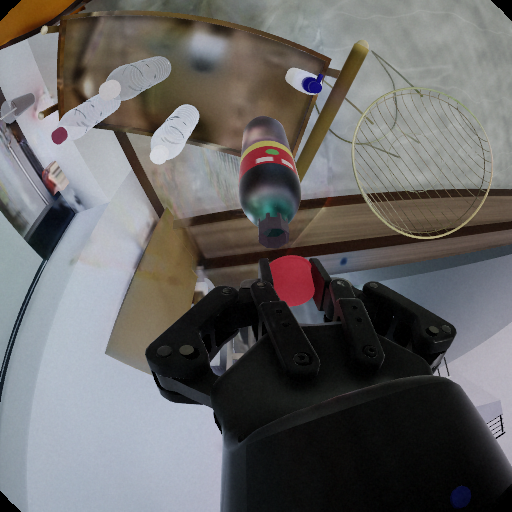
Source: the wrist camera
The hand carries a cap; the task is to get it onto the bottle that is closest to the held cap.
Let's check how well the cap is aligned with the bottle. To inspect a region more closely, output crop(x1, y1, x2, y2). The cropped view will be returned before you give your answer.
crop(220, 180, 330, 290)
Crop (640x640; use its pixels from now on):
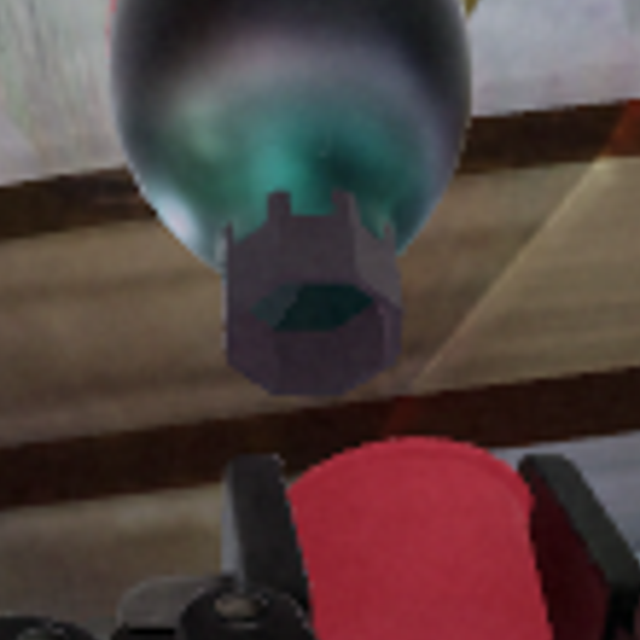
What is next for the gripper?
Tilt the cap's tail end 4° away from the viewer, pivoting on its leading end. Shift the cap 8.5 mm to the left and 0.5 mm away from the viewer. Then slide it straight on.
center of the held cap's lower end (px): (400, 529)
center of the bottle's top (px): (312, 338)
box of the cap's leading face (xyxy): [265, 435, 533, 611]
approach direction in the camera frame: [-0.02, -0.77, 0.63]
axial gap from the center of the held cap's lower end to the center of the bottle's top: 33.7 mm
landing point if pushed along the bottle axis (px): (374, 329)
